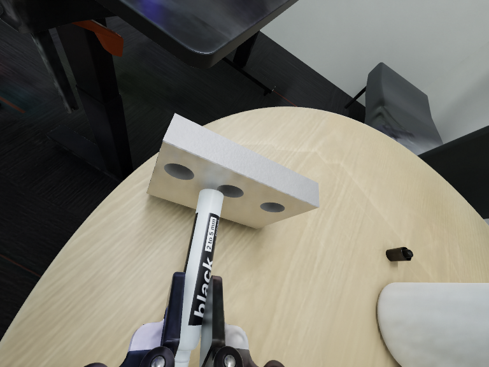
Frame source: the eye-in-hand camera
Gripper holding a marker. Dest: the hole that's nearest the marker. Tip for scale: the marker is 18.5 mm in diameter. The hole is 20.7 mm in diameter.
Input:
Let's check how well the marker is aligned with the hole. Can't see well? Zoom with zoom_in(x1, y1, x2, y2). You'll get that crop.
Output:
zoom_in(120, 150, 290, 320)
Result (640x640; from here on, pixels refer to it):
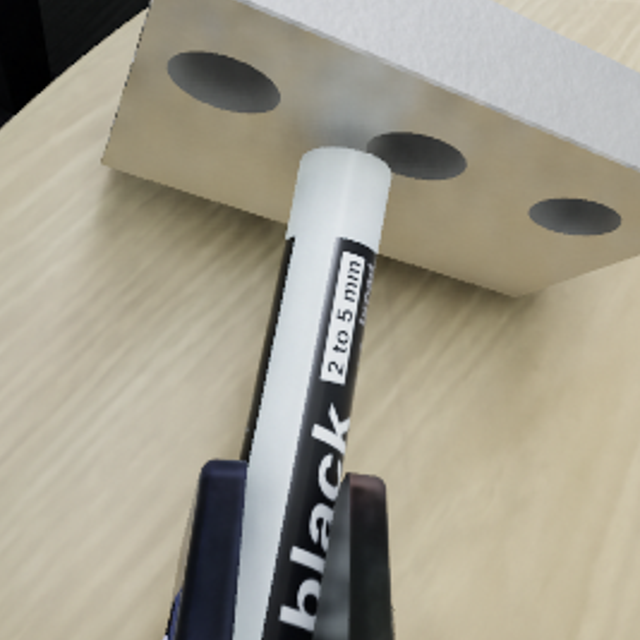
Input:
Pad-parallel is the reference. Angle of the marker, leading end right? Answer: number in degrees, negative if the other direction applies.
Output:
1
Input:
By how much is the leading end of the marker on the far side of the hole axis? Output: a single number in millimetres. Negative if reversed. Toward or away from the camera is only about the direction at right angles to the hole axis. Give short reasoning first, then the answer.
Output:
Leading end at x=346, y=166, hole at x=416, y=157
Gap along the axis ≈ 3.7 mm
Pushed straight in, it lands at x=350, y=150
Its miss has a component of 7.6 px away from the camera
Scale that way ≈ 2.12 px/mm
Offset = 7.6 / 2.12 = 3.6 mm
Answer: 3.6
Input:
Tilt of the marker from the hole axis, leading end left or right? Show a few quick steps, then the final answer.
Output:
Leading end at x=346, y=166
50 mm back along its center line: x=297, y=429
If it were straight, that would be at x=280, y=426
The difference has a component of 16.9 px right
At about 5.9 px/mm, that's 16.9 / 5.9 = 2.9 mm
Its back end leans asin(2.9 / 50) = 3° that way, so its leading end points left
Answer: left
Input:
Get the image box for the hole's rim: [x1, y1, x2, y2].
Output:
[366, 132, 466, 180]
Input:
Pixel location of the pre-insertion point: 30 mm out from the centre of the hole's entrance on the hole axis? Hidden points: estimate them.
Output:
x=387, y=301
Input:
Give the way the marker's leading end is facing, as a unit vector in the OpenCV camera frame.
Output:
[0.09, -0.88, 0.47]
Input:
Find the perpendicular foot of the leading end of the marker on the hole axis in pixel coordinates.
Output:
x=413, y=173
